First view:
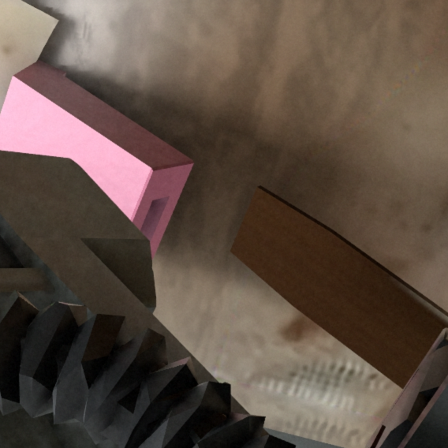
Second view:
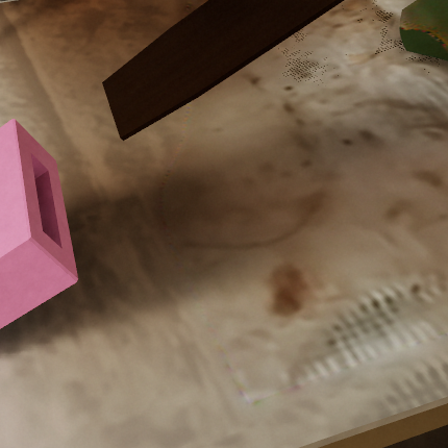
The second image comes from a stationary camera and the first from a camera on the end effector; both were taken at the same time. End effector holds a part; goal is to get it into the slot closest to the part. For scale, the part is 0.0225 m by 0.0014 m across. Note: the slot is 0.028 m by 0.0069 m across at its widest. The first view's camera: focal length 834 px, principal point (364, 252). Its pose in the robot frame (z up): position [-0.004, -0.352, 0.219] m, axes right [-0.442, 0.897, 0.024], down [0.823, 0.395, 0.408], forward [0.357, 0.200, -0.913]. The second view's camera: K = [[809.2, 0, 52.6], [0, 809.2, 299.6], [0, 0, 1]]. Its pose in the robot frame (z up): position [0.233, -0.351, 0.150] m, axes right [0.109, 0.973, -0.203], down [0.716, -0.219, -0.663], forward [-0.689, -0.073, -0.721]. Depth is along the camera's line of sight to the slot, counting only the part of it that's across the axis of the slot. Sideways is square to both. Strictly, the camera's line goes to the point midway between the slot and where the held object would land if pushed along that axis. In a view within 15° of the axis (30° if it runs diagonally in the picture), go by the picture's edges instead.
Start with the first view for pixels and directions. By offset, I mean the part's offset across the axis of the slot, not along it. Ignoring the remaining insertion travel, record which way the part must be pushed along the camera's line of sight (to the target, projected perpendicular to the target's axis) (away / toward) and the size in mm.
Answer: Away, 5.7 mm
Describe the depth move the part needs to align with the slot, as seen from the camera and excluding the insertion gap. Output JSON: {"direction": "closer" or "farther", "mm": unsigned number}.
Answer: {"direction": "farther", "mm": 5.7}
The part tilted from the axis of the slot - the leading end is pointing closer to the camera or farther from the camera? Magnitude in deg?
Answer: 0 degrees
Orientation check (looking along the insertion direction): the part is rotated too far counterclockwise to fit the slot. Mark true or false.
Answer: True
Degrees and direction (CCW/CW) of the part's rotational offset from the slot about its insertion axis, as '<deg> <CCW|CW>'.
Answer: 10 CCW
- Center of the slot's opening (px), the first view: (140, 247)
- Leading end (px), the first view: (244, 219)
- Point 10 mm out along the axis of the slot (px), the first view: (172, 269)
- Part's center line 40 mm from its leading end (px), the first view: (382, 320)
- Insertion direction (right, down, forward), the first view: [-0.82, -0.53, 0.21]
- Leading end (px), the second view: (112, 111)
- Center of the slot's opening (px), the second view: (45, 198)
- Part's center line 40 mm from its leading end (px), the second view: (263, 6)
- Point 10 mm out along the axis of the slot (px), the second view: (81, 174)
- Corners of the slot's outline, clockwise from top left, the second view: (30, 152), (48, 170), (62, 248), (42, 231)
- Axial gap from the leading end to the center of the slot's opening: 19.6 mm
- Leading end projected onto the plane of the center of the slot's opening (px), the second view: (46, 156)
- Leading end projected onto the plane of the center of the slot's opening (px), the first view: (179, 175)
